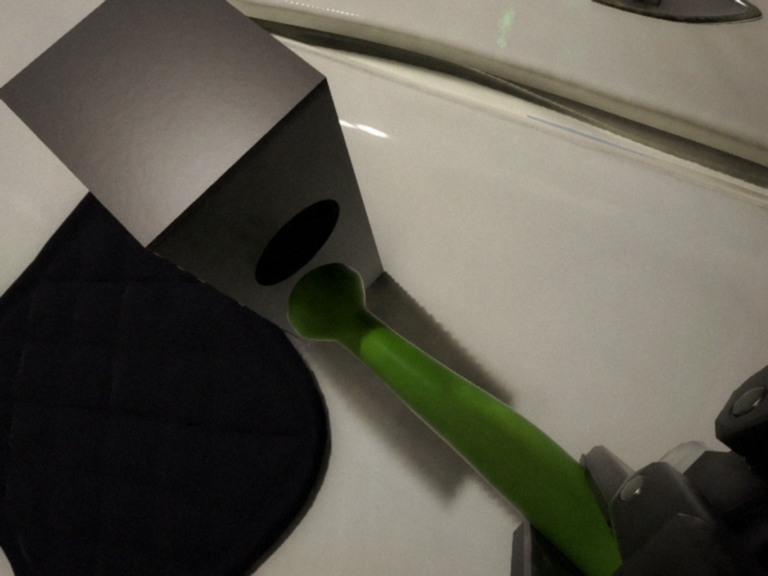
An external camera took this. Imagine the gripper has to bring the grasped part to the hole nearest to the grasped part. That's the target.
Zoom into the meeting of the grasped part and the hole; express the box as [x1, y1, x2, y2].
[160, 150, 540, 530]
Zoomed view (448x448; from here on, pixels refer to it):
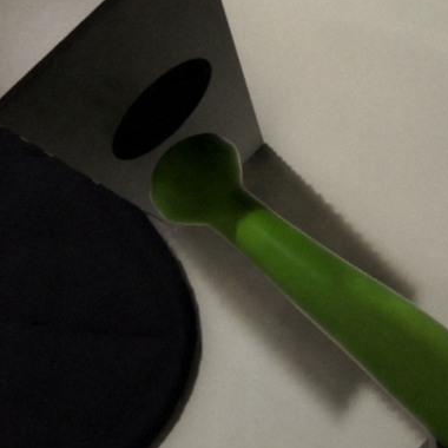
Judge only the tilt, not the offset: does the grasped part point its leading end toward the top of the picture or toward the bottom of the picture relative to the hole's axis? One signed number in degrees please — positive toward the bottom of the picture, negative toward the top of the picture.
0.0
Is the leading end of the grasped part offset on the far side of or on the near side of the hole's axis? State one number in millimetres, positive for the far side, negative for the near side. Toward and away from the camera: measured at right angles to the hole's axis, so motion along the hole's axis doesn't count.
8.3
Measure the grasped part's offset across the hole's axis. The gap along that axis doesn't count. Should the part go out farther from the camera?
No
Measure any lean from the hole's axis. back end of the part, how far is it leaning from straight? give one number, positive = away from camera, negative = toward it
+3.3°
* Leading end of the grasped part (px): [166, 152]
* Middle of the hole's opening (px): [164, 110]
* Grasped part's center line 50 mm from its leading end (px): [347, 320]
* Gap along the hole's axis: 3.1 mm
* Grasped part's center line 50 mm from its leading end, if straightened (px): [348, 321]
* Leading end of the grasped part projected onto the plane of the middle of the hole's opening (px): [156, 142]
